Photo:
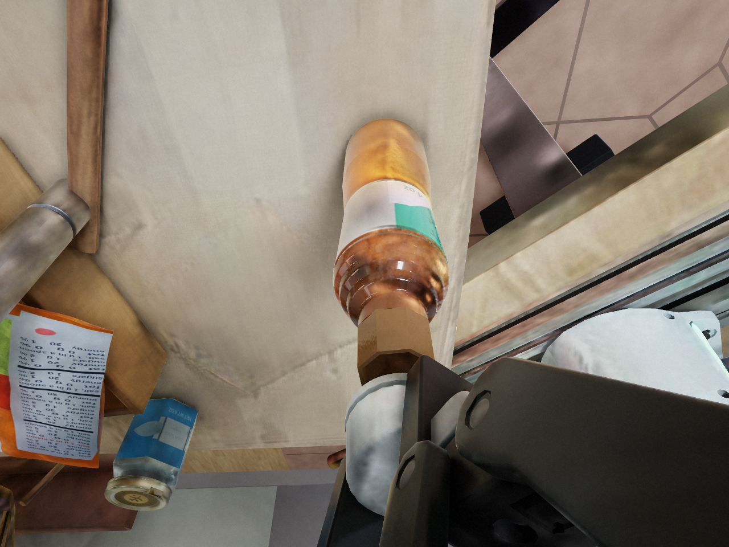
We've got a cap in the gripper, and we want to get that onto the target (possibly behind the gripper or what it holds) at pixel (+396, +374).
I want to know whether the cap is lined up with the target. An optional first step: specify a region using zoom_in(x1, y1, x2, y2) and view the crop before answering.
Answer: zoom_in(270, 320, 460, 510)
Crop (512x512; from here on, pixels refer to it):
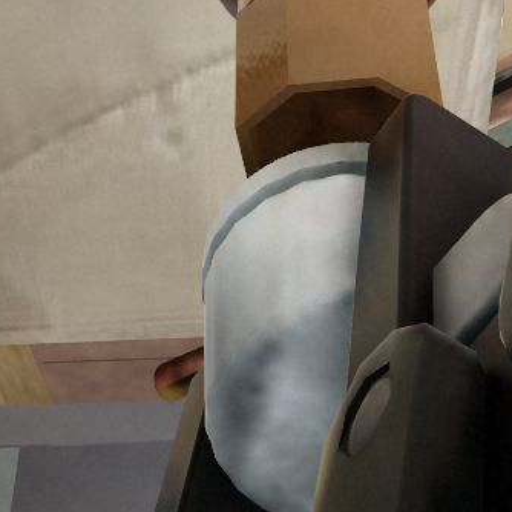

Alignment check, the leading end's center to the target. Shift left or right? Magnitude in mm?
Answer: Right, 0.1 mm

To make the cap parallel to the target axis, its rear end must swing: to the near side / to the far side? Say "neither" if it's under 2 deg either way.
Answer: Far side

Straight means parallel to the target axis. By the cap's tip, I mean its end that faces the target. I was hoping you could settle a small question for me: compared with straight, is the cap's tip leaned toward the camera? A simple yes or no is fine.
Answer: No

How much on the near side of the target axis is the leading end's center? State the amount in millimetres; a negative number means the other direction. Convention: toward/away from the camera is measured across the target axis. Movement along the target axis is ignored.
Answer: 0.0

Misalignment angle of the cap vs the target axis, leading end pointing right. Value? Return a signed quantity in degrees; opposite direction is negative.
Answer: -2

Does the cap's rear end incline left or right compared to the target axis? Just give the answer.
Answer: Right
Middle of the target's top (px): (341, 145)
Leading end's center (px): (349, 265)
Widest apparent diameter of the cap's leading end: 293 px
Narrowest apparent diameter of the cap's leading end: 237 px
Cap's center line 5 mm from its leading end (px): (353, 300)
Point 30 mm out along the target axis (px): (362, 422)
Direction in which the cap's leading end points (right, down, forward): [0.00, -0.36, 0.93]
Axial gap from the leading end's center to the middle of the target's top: 14.4 mm
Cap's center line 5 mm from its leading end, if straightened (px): (352, 312)
